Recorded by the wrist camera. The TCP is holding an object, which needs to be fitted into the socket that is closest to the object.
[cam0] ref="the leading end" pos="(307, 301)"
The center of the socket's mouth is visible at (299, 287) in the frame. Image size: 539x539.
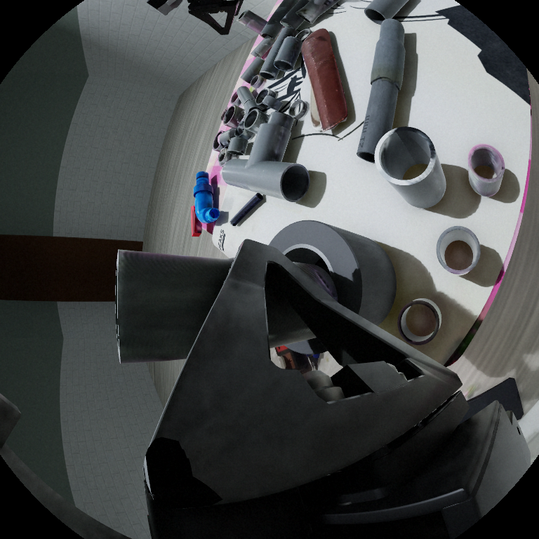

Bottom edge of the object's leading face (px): (309, 338)
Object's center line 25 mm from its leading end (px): (271, 303)
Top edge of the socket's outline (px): (295, 248)
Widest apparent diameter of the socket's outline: 80 px
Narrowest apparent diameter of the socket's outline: 59 px
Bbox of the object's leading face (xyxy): [282, 264, 338, 338]
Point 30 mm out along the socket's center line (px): (256, 289)
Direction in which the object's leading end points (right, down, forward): [0.76, 0.06, 0.65]
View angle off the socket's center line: 41°
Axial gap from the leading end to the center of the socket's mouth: 2.5 mm
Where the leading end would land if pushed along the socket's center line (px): (310, 300)

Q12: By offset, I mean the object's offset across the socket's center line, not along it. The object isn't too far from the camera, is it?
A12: No, it isn't.

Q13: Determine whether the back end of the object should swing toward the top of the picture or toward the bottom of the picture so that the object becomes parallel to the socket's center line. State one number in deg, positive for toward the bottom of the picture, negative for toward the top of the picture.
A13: 2

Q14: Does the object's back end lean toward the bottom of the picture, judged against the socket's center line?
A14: No
